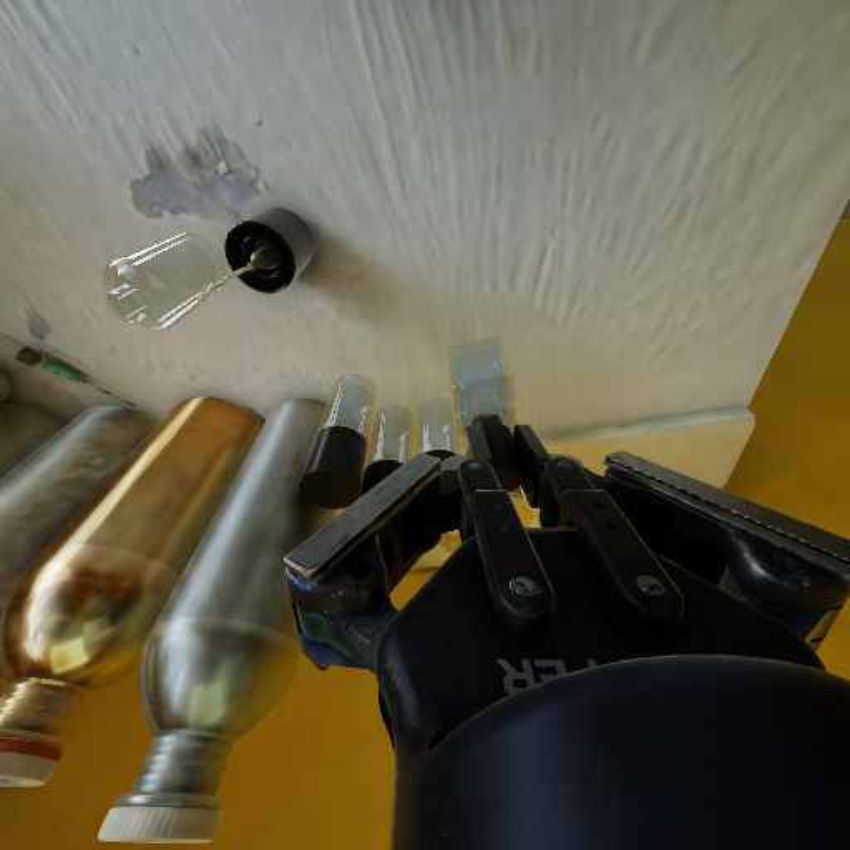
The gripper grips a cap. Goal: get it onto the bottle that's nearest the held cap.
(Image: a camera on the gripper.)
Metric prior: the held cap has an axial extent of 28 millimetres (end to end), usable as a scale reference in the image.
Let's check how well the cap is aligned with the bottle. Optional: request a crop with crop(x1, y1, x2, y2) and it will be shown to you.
crop(400, 380, 570, 550)
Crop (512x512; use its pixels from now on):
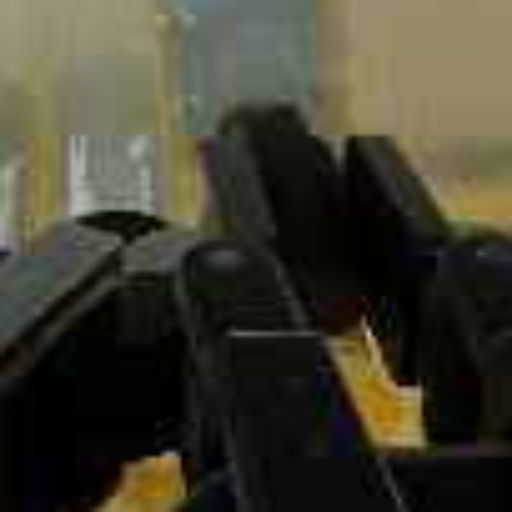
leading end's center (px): (280, 173)
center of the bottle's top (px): (262, 85)
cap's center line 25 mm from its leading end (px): (304, 295)
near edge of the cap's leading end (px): (271, 132)
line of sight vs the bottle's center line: 38°
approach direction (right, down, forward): [0.00, -0.64, 0.77]
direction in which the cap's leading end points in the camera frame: [-0.01, -0.69, 0.72]
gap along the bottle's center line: 21.8 mm
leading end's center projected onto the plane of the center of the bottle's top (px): (262, 93)
